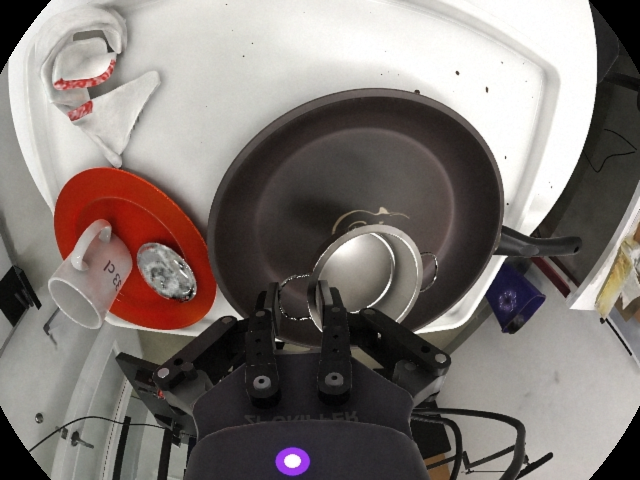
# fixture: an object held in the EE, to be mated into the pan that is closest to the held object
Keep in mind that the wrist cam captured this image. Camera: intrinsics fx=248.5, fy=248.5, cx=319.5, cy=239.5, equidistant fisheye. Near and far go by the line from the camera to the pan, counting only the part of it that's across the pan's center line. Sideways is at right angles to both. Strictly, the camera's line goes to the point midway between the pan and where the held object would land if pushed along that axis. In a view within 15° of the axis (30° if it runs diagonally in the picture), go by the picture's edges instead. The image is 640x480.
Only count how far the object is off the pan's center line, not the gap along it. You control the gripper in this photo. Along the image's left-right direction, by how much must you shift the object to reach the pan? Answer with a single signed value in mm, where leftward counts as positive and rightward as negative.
-20.1 mm

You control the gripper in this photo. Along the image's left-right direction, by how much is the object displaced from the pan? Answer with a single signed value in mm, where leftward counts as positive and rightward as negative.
+20.1 mm

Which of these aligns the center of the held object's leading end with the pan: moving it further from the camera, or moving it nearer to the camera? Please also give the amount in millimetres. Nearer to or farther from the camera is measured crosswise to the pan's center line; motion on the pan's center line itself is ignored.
further, 17.8 mm

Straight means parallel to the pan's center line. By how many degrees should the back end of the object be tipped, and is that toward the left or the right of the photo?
17°, toward the left.

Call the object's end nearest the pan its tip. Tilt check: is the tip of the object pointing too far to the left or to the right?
left

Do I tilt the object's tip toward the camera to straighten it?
Yes.

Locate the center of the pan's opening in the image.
[374, 264]

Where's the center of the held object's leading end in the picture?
[354, 274]

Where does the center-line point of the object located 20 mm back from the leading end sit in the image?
[364, 283]

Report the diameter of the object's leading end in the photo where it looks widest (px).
95 px

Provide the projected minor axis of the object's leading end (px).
80 px

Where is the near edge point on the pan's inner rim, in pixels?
[317, 107]

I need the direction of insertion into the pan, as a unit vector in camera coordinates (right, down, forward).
[-0.10, -0.56, 0.82]

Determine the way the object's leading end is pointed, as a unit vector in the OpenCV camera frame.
[-0.28, -0.22, 0.94]

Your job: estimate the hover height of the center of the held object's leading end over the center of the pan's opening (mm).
21.5 mm

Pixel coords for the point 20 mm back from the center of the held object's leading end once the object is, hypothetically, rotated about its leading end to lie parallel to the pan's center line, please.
[359, 291]

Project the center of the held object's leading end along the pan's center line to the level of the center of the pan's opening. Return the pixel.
[349, 258]
